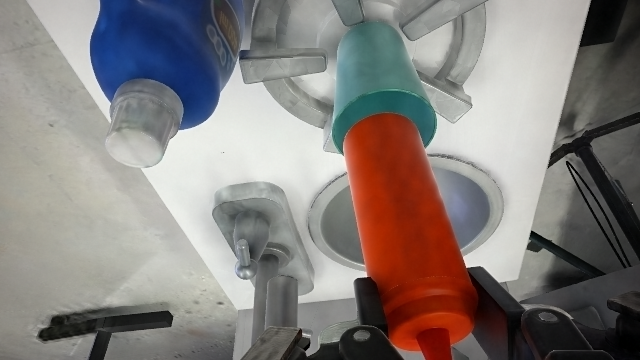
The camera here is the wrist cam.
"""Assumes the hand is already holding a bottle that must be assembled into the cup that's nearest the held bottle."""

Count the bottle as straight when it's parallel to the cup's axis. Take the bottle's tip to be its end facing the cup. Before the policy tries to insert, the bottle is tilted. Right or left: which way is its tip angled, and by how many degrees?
Left, 4.2 degrees

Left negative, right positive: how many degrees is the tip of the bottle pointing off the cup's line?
-4.2°

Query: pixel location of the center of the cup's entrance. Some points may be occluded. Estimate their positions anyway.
[384, 131]

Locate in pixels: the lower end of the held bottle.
[380, 142]

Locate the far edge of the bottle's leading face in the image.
[385, 168]

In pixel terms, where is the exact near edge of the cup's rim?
[378, 91]

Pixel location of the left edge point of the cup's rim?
[335, 139]

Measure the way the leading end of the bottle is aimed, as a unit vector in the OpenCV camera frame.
[-0.09, -0.72, 0.69]

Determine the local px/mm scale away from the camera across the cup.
1.6

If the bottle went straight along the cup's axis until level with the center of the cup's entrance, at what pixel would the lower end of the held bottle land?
[379, 131]
